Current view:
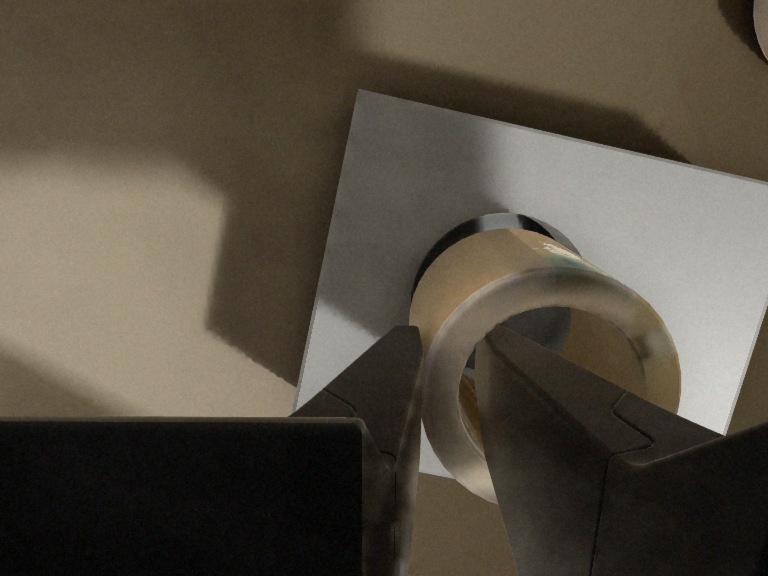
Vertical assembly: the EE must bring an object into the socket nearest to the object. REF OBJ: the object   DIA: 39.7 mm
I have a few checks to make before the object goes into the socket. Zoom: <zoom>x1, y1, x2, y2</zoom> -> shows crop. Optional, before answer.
<zoom>290, 120, 630, 460</zoom>
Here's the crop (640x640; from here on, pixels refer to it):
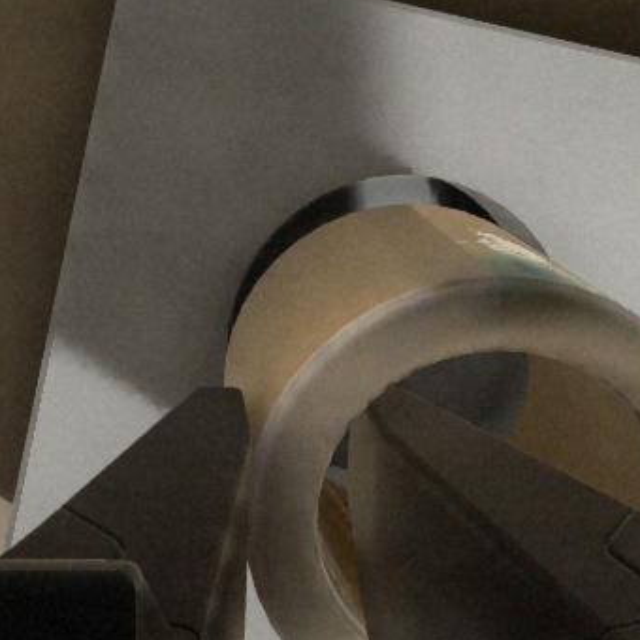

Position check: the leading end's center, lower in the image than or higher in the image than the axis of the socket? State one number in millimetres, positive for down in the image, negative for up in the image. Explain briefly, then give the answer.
Leading end at (402, 381), socket at (399, 347)
Gap along the axis ≈ 11.5 mm
Pushed straight in, it lands at (384, 360)
Its miss has a component of 12.2 px down in the image
Scale that way ≈ 8.16 px/mm
Offset = 12.2 / 8.16 = 1.5 mm
So: 1.5

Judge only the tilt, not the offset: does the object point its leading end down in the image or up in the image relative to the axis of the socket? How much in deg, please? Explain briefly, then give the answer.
Leading end at (402, 381)
10 mm back along its center line: (419, 408)
If it were straight, that would be at (421, 403)
The difference has a component of 5.1 px down in the image
At about 9.39 px/mm, that's 5.1 / 9.39 = 0.5 mm
Its tail end leans asin(0.5 / 10) = 3° that way, so its leading end points up in the image
So: up, 3°
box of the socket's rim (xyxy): [228, 176, 570, 511]
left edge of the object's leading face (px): (223, 381)
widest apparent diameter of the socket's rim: 348 px
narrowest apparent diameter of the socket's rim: 332 px
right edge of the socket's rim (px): (570, 347)
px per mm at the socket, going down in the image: 8.2
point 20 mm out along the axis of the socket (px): (435, 385)
